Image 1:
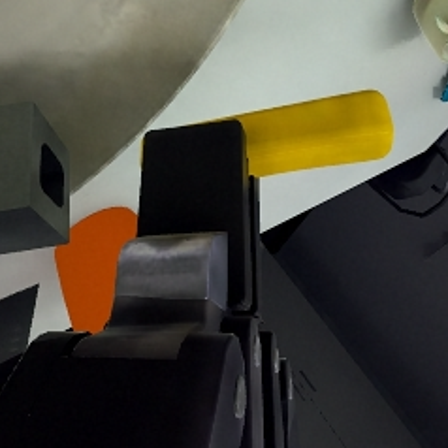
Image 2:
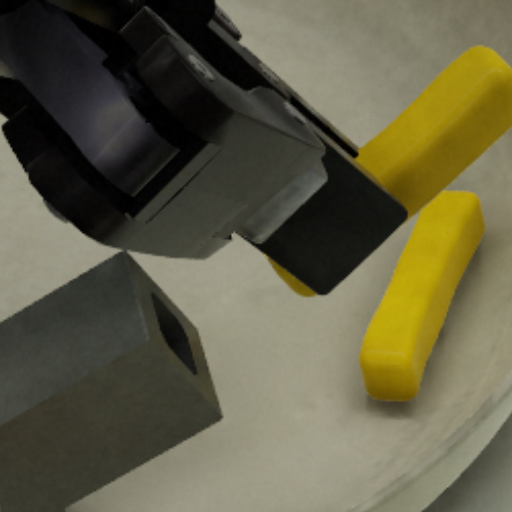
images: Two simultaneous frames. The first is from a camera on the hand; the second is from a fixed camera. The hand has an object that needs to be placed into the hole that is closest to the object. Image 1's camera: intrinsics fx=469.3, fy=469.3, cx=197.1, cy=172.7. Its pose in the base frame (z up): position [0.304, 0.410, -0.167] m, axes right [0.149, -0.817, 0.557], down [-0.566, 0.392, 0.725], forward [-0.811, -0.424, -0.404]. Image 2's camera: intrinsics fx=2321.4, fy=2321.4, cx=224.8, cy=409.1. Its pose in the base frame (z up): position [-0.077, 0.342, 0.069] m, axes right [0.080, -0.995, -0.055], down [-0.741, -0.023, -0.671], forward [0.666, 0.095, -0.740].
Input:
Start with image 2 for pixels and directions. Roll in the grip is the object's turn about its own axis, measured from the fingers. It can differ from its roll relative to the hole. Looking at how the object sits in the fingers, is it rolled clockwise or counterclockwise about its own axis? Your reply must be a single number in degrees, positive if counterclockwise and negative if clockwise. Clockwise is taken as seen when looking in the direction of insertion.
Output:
-1.2
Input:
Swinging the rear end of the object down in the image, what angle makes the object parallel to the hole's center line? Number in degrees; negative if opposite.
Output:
11.1
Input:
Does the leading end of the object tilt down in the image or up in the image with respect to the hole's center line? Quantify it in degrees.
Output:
Down, 11.1°
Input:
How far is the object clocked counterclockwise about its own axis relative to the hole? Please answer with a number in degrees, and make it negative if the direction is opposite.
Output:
-0.4
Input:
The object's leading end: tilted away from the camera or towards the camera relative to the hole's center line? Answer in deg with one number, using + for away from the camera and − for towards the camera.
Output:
-4.0
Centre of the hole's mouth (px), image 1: (52, 176)
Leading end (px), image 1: (145, 164)
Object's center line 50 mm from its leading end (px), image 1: (370, 125)
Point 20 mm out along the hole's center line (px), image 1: (136, 162)
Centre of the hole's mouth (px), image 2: (174, 334)
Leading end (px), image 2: (277, 273)
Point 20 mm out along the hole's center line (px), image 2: (269, 279)
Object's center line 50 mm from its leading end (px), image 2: (494, 84)
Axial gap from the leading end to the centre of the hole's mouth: 21.9 mm
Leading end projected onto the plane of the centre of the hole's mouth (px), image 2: (173, 334)
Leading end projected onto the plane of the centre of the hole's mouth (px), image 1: (53, 178)
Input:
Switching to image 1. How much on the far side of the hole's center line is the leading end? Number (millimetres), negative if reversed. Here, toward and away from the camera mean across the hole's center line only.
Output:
0.1
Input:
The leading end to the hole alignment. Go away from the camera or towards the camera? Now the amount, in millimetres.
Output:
Towards, 0.1 mm
